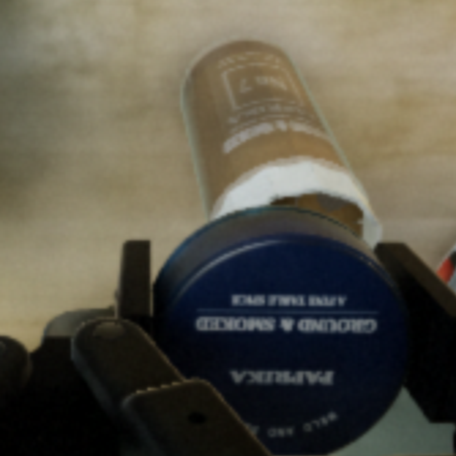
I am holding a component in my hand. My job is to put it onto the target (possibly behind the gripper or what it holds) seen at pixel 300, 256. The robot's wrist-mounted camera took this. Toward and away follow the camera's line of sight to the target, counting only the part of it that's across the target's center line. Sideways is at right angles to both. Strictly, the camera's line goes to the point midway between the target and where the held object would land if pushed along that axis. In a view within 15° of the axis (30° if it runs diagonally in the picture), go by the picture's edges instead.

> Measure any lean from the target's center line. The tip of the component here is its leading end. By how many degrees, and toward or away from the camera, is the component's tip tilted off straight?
16.0 degrees, away from the camera.

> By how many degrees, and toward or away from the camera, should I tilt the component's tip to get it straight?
16.0 degrees, toward the camera.

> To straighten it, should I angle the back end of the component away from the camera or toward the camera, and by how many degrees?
Away from the camera, 16.0 degrees

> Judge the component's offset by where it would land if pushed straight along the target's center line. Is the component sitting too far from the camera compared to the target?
No

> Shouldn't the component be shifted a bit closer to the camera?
No

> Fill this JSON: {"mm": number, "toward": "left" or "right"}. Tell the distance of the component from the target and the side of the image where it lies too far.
{"mm": 12, "toward": "left"}

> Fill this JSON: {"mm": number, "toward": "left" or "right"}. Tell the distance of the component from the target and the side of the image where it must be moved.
{"mm": 12, "toward": "right"}

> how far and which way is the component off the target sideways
12 mm left
